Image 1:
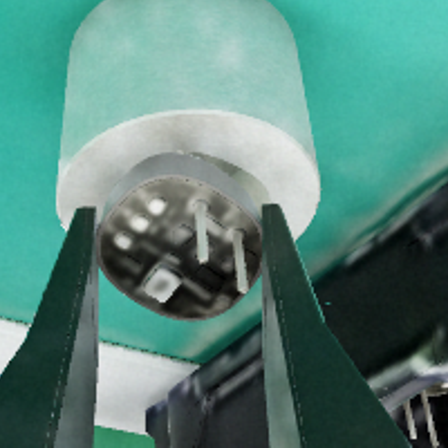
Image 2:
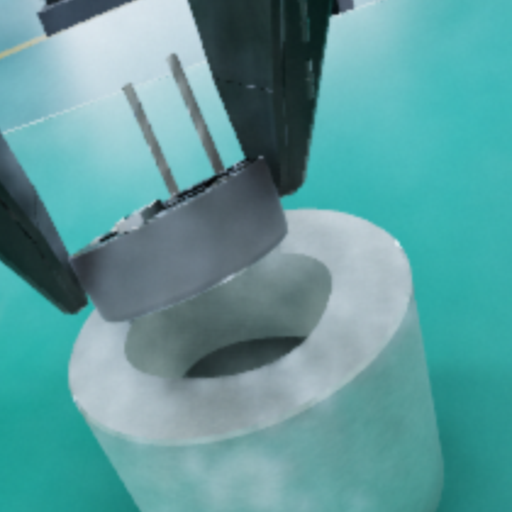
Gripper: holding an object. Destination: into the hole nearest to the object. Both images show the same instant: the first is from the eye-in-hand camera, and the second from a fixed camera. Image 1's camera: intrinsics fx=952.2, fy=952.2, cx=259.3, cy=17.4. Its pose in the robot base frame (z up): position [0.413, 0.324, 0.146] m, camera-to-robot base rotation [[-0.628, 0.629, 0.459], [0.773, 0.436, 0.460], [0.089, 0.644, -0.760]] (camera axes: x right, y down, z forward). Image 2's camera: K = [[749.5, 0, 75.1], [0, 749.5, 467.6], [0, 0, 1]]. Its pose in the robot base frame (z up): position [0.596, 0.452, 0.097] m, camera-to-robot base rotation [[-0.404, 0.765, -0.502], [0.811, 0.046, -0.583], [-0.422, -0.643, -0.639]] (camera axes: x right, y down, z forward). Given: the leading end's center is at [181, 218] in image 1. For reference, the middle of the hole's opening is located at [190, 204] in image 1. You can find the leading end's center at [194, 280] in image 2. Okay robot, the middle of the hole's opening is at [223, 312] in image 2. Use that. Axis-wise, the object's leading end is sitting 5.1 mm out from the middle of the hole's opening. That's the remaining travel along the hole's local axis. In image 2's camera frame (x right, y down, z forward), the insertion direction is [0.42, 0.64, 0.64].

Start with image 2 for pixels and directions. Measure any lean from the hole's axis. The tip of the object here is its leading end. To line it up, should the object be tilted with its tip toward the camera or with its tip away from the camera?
Tilt it 23° with its tip away from the camera.
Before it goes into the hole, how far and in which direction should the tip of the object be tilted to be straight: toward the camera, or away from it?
23° away from the camera
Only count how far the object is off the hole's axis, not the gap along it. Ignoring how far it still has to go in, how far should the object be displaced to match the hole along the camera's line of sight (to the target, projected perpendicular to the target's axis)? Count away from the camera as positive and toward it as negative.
-2.4 mm
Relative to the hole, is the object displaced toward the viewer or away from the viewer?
Away from the viewer
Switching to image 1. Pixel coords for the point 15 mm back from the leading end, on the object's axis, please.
[182, 265]
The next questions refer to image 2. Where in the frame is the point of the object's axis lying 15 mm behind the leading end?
[146, 174]
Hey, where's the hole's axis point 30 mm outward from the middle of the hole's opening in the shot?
[142, 102]
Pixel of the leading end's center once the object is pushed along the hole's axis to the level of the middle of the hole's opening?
[206, 309]
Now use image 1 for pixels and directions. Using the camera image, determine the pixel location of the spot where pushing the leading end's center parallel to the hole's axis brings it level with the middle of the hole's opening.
[180, 195]
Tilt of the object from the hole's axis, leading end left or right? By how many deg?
0°
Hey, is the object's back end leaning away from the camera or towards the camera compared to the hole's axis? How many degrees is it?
23° towards
